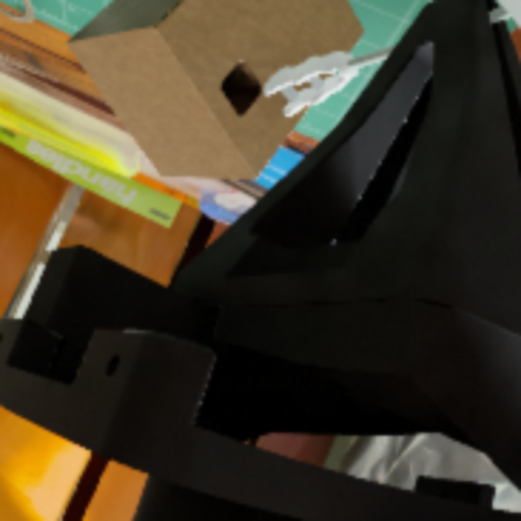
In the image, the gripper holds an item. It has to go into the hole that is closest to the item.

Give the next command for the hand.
Swing the item's rear end 9° toward the bottom of the picture and 15° away from the viewer, pivoting on its leading end. Shift the item 0.003 m toward the top of the picture and 0.009 m away from the viewer. Then guide it straight in.
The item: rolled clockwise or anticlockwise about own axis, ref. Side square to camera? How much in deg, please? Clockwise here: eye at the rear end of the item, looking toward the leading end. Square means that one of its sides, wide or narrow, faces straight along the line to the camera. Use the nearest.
24° anticlockwise
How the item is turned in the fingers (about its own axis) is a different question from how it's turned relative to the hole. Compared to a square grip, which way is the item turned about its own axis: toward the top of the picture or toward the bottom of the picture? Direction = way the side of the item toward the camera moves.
up
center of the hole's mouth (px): x=242, y=87
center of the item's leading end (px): x=280, y=94
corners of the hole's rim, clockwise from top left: x=243, y=56, x=264, y=90, x=240, y=119, x=218, y=85
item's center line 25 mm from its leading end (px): x=332, y=74
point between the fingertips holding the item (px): x=461, y=2
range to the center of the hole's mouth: 23.0 cm
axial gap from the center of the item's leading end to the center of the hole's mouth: 0.024 m
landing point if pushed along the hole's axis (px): x=220, y=98
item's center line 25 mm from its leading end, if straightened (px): x=354, y=87
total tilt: 17°
